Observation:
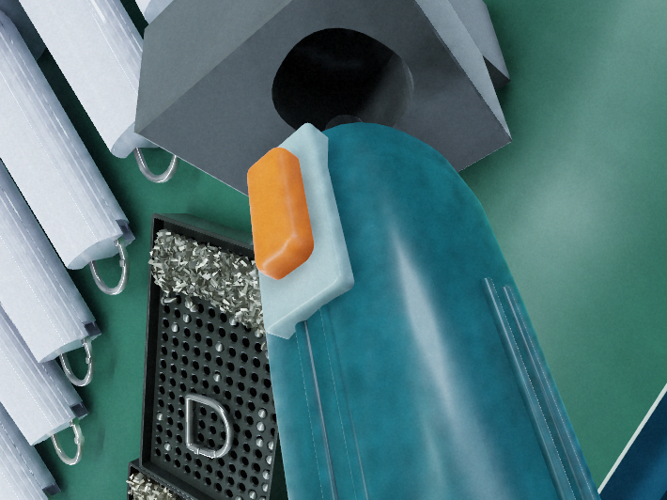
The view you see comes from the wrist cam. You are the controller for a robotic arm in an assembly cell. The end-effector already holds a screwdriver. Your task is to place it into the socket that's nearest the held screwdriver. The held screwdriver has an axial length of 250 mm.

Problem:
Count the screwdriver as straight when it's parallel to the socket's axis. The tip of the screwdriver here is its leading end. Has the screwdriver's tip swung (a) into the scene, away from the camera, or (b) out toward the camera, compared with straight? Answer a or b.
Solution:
a

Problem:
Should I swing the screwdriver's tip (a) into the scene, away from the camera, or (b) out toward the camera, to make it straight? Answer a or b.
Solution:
b

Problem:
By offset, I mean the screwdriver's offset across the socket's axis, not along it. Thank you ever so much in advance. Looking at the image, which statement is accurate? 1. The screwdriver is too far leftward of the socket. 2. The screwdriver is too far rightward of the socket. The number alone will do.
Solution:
1

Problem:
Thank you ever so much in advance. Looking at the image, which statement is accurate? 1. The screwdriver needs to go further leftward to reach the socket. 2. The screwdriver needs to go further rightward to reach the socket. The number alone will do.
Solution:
2

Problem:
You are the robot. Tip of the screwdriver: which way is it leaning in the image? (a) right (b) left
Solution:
b

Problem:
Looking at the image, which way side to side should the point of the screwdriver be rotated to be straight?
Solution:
Right

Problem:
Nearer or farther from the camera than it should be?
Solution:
farther
